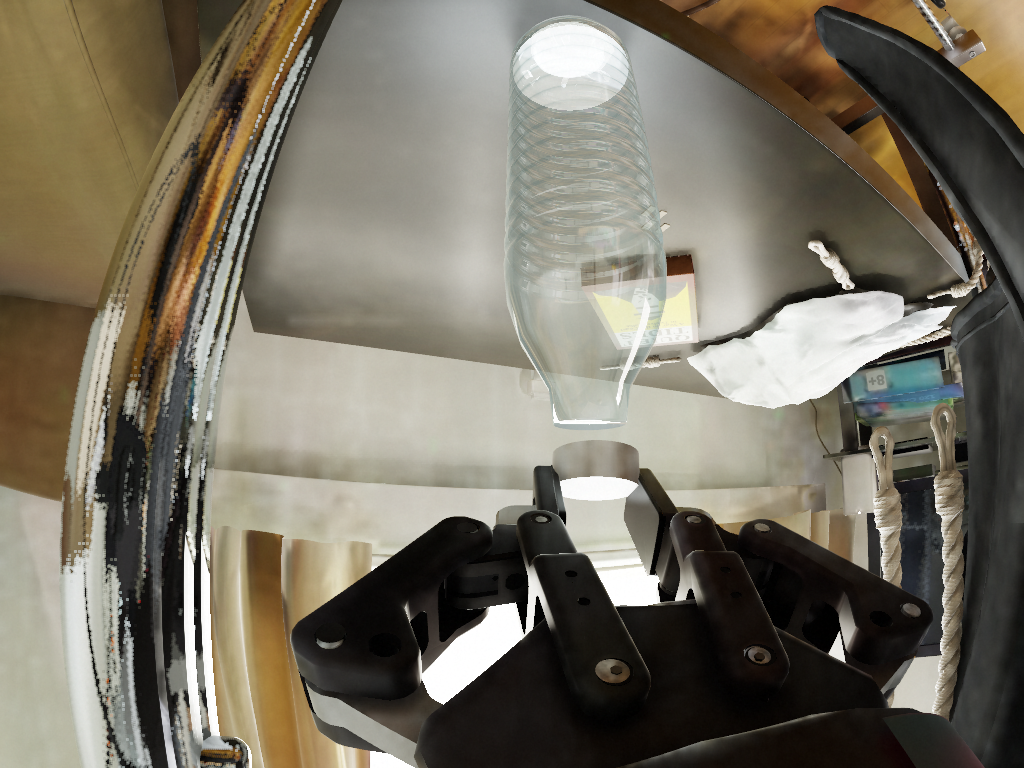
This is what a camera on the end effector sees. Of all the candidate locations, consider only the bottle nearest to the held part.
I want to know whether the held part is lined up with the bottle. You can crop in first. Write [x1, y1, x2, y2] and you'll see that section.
[500, 390, 670, 560]
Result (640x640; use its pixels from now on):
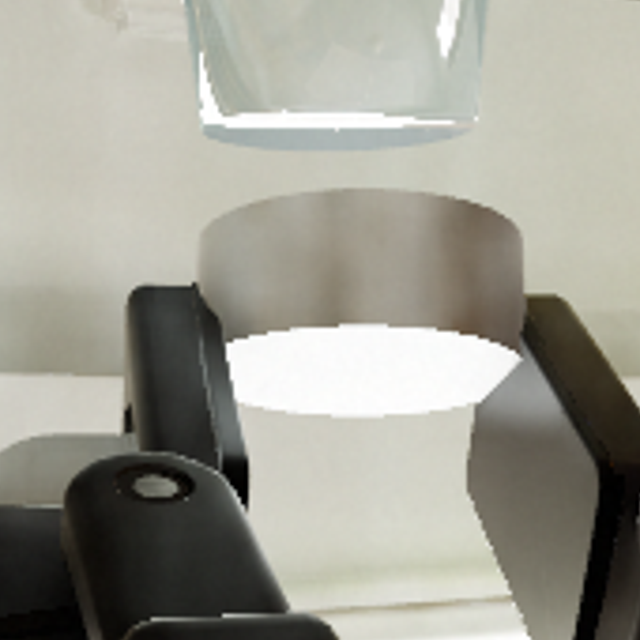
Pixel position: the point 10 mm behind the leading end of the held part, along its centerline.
(359, 353)
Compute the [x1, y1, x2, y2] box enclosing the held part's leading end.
[198, 188, 523, 296]
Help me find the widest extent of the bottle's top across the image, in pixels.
281 px
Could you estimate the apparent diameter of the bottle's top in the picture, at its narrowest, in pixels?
51 px
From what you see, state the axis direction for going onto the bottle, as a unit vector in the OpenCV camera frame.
[0.01, -0.97, 0.26]
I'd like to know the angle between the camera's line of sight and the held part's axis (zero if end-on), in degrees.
71°
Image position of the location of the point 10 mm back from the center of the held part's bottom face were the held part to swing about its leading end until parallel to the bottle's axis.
(361, 357)
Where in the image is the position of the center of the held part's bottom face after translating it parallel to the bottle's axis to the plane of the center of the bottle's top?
(358, 135)
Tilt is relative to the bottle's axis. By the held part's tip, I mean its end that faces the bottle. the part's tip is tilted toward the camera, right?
no
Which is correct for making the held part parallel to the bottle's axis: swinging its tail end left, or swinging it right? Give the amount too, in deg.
Right, 1°
